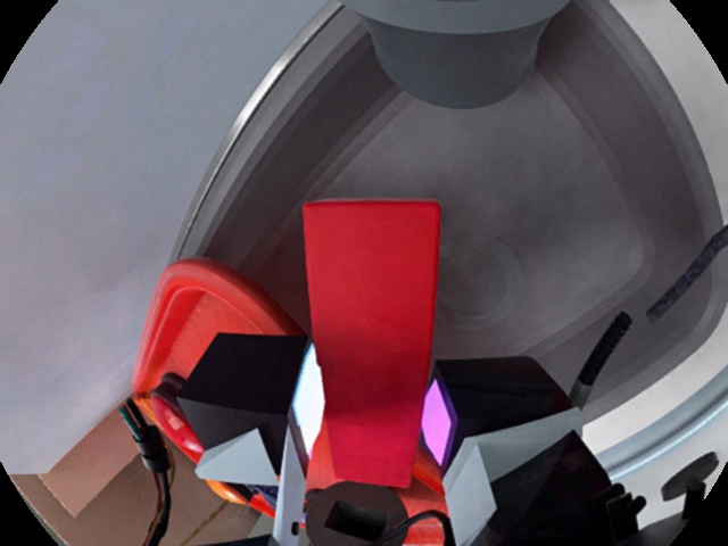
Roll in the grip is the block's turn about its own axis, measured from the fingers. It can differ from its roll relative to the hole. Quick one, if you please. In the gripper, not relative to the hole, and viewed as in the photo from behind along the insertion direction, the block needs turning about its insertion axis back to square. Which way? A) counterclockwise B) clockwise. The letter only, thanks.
A
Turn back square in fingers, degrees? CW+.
-11.0°
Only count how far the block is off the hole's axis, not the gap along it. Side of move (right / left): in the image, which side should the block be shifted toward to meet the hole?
Left
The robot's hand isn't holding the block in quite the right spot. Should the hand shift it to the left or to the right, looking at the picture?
It should shift it to the left.
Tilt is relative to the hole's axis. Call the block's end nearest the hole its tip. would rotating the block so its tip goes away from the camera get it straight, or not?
yes
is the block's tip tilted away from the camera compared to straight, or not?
no
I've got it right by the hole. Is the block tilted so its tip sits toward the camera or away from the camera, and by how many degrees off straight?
Tip toward the camera, 6.5°
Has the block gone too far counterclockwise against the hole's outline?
Yes
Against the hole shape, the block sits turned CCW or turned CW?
CCW
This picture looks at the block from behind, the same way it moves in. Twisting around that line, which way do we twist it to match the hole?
Clockwise.
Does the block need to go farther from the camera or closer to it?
Closer to the camera, by 4.0 mm.
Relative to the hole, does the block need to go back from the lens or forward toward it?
Forward toward the lens, 4.0 mm.
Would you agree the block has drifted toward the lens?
No
